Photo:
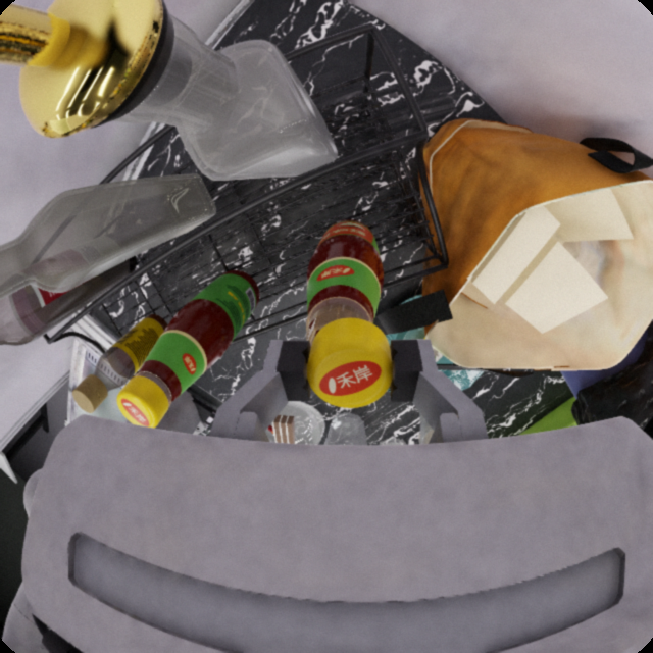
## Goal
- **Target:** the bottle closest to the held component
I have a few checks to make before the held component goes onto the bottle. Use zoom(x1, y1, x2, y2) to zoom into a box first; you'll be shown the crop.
zoom(260, 310, 410, 460)
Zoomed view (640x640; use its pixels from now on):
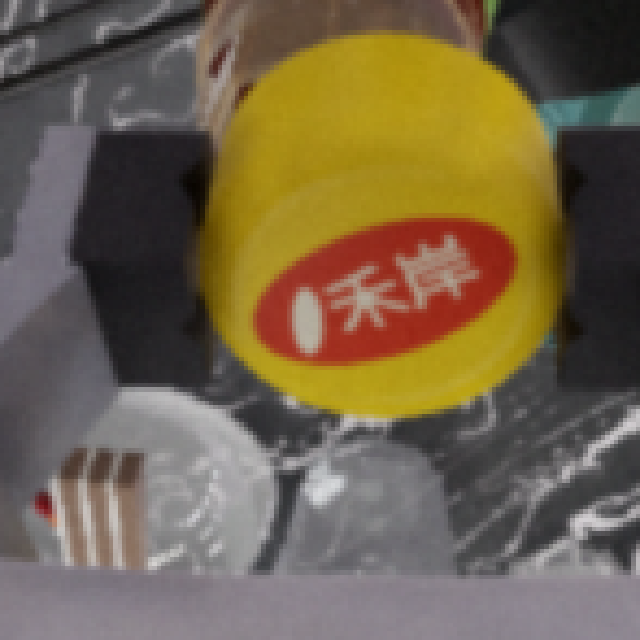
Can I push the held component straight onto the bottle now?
Not yet. Move the held component 5.7 mm left. Then guide it straight on.
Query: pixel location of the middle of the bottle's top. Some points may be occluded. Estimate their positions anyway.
[326, 166]
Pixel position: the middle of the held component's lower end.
[385, 181]
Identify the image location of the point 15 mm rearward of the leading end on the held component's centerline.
[382, 279]
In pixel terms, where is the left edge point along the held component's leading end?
[218, 167]
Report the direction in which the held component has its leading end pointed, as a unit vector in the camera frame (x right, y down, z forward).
[0.08, -0.47, 0.88]
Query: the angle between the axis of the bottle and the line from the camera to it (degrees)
32°
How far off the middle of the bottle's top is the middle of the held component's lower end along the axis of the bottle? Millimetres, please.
2.7 mm
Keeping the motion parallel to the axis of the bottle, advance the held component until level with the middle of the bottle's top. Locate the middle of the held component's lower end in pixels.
[386, 165]
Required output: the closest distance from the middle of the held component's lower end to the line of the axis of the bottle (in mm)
5.7 mm
